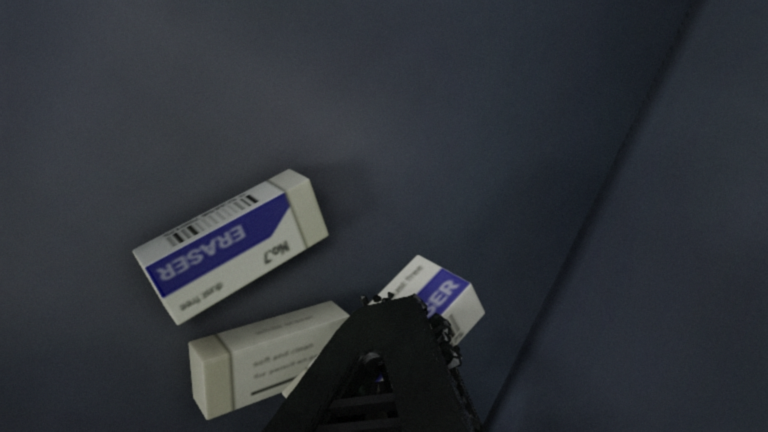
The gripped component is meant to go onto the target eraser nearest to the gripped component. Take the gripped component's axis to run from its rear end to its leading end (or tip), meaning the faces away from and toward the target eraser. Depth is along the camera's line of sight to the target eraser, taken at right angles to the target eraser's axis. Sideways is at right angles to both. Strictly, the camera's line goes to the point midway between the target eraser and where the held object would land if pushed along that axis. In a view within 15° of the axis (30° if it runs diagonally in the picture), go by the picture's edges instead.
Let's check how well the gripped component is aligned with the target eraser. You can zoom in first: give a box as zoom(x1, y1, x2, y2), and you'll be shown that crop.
zoom(70, 12, 490, 432)
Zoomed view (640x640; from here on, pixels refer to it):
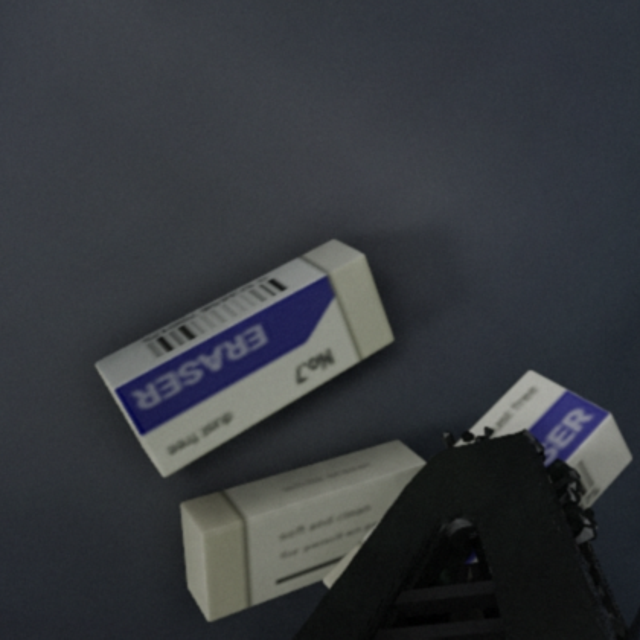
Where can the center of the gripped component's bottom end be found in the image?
(445, 488)
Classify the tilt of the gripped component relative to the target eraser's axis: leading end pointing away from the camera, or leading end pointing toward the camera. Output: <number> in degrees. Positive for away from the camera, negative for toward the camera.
-1.3
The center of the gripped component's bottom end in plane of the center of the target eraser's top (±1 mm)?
no
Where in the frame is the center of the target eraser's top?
(268, 362)
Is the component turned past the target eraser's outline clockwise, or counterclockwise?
counterclockwise
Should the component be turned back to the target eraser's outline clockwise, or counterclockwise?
clockwise
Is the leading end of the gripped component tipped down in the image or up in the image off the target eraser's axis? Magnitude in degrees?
1.1 deg down
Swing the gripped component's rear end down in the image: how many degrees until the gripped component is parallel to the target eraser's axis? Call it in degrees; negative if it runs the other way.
+1.1
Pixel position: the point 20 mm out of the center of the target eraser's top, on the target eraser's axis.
(327, 414)
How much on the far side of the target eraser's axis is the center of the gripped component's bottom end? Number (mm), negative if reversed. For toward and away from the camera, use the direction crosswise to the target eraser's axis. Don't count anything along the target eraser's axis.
+20.7
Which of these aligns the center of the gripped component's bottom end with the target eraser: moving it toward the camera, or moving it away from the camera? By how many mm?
20.7 mm toward
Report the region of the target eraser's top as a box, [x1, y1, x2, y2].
[109, 251, 397, 481]
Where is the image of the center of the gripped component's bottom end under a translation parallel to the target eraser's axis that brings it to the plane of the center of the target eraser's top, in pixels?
(361, 418)
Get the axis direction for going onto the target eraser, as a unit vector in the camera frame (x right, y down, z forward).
[-0.58, -0.30, 0.75]
